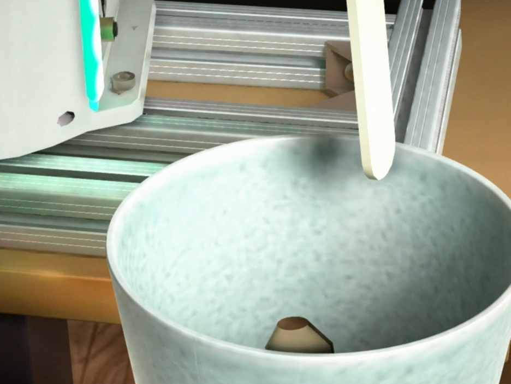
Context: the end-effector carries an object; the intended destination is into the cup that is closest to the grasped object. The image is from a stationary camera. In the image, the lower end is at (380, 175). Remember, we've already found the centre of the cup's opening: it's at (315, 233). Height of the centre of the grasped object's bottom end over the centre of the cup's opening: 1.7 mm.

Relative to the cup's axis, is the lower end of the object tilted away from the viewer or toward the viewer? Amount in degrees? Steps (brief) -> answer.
If it were straight, the object would be seen about 60° from end-on
It's seen about 64° from end-on
Its rear end leans 64 - 60 = 4° away from the viewer, so its lower end points toward the viewer
So: Toward, 4 degrees
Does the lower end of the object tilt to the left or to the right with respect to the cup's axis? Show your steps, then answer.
Lower end at (380, 175)
30 mm back along its center line: (369, 49)
If it were straight, that would be at (384, 51)
The difference has a component of 15.0 px to the left
At about 4.74 px/mm, that's 15.0 / 4.74 = 3.2 mm
Its rear end leans asin(3.2 / 30) = 6° that way, so its lower end points to the right
So: Right
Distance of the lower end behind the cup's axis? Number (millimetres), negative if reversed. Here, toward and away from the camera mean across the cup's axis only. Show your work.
Lower end at (380, 175), cup at (315, 233)
Gap along the axis ≈ 1.7 mm
Pushed straight in, it lands at (380, 181)
Its miss has a component of 52.5 px away from the viewer
Scale that way ≈ 2.35 px/mm
Offset = 52.5 / 2.35 = 22.3 mm
So: 22.3
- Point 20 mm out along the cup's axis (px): (316, 150)
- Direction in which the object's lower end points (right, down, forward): [0.14, 0.88, 0.46]
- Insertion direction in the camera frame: [0.04, 0.85, 0.52]
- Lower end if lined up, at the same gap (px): (315, 226)
